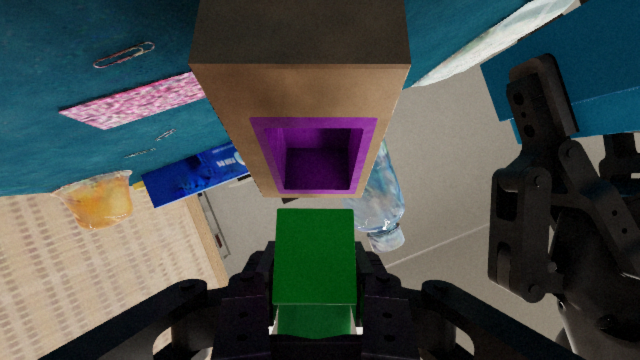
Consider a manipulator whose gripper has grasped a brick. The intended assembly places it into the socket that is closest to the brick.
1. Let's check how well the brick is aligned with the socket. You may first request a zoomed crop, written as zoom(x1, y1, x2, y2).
zoom(120, 40, 440, 360)
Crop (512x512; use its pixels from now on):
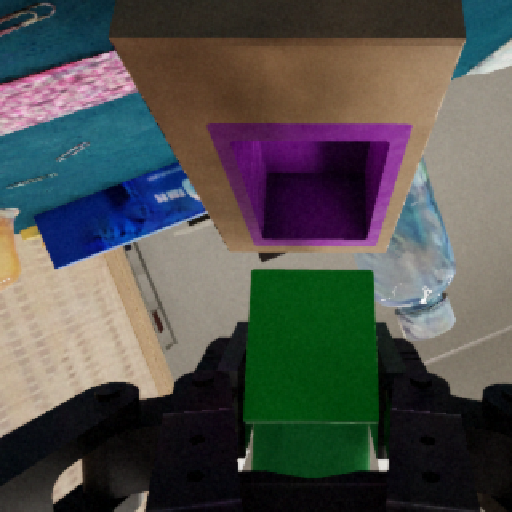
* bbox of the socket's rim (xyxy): [229, 140, 390, 239]
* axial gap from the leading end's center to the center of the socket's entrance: 23.1 mm
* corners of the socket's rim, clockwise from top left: (229, 140), (390, 141), (366, 239), (263, 239)
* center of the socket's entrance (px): (313, 201)
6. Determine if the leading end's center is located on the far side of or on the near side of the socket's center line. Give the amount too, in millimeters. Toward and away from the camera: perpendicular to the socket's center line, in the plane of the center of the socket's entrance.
far side, 20.5 mm
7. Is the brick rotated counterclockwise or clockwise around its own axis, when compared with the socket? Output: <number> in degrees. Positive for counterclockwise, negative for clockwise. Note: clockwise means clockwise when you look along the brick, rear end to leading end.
-2
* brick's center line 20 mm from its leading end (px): (311, 364)
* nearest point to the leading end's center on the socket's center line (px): (311, 280)
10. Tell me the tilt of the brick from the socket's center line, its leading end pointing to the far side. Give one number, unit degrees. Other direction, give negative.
0
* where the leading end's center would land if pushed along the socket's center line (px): (312, 226)
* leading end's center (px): (311, 297)
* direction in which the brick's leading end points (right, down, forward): [0.00, -0.93, 0.36]
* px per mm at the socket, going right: 3.5
